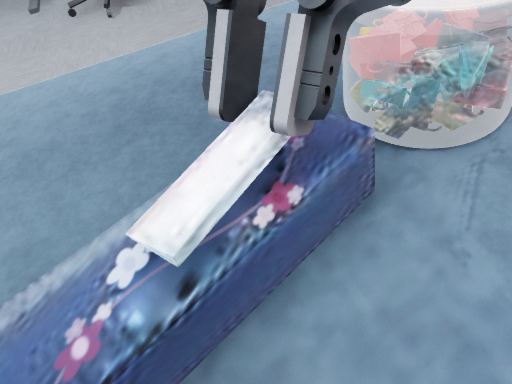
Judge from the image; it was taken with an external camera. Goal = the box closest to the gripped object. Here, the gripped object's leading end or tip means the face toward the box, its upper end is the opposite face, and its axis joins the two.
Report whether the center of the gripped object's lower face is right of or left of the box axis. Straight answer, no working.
Right
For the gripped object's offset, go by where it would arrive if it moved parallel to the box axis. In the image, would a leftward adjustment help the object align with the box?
Yes
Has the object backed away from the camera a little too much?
Yes
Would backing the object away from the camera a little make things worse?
Yes
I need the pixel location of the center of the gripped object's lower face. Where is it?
(230, 173)
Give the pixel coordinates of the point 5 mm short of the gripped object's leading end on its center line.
(227, 162)
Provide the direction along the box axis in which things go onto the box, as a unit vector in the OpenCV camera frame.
[0.16, 0.69, 0.70]
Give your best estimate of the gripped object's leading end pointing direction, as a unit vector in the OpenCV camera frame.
[0.18, 0.69, 0.70]
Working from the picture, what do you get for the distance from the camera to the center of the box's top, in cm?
14.8 cm
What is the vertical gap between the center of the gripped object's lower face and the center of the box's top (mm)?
16.3 mm
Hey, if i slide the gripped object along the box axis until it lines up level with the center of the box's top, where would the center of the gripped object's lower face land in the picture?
(239, 204)
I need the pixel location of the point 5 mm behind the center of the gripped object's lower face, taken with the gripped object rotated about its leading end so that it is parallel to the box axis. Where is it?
(227, 162)
